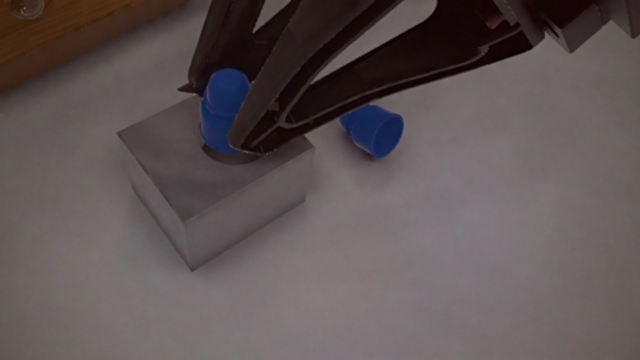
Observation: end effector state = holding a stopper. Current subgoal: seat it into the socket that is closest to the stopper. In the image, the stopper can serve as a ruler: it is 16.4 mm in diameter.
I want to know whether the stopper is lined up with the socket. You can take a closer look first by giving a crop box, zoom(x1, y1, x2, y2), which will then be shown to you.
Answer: zoom(150, 60, 300, 210)
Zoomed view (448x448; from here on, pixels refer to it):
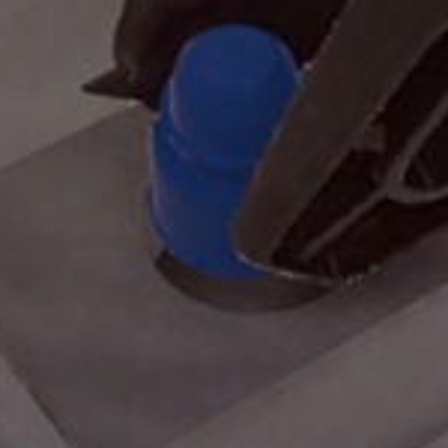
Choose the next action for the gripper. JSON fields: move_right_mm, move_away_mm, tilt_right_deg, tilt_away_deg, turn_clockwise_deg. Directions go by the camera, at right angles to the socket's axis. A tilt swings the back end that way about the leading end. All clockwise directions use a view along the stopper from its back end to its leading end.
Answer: {"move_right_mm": 1.2, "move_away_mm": 1.4, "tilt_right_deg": 1, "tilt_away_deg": 0, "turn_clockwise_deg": 0}
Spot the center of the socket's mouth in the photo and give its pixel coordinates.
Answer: [254, 220]
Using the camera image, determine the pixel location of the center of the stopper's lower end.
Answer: [241, 205]
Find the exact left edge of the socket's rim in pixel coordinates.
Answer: [139, 219]
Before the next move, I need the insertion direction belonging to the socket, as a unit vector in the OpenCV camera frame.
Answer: [-0.12, 0.53, 0.84]
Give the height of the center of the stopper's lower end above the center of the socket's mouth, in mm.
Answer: 4.1 mm
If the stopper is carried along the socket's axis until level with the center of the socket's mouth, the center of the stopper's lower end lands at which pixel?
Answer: [241, 232]
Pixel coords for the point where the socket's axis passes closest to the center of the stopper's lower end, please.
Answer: [254, 193]
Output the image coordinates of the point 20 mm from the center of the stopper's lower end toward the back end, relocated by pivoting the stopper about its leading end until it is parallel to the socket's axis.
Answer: [238, 56]
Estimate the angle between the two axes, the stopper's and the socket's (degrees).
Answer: 1°
